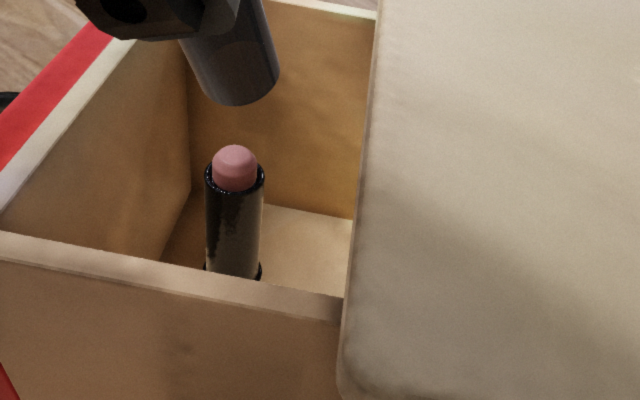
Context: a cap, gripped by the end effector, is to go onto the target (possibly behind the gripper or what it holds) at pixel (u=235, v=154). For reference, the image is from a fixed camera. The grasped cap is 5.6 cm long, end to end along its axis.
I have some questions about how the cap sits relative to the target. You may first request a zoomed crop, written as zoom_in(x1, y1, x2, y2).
zoom_in(110, 0, 370, 260)
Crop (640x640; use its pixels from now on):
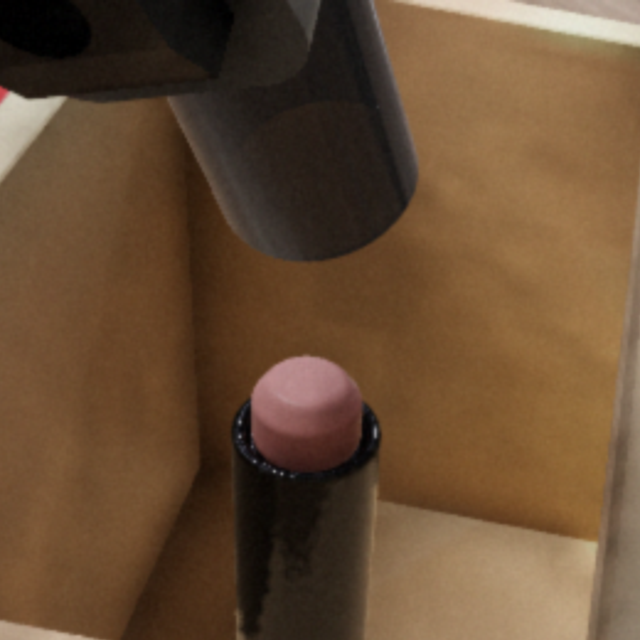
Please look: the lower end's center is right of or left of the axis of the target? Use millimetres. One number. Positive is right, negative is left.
0.3
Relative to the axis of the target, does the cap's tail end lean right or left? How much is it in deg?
left, 15.4°
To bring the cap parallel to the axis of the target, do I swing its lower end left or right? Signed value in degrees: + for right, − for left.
-15.4
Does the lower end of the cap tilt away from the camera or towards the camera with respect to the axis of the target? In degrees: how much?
away, 19.7°
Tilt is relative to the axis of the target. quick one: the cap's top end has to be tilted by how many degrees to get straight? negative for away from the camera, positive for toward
-19.7°
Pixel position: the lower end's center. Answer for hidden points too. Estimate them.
(319, 178)
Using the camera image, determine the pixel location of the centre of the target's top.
(308, 379)
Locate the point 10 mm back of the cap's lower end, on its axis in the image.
(291, 105)
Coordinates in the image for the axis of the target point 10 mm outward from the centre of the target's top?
(311, 302)
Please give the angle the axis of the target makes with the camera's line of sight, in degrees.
49.6°
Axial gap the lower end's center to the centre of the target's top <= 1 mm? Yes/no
no
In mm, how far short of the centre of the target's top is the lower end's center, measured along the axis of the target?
23.9 mm
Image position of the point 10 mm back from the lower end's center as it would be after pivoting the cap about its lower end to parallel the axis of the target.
(323, 79)
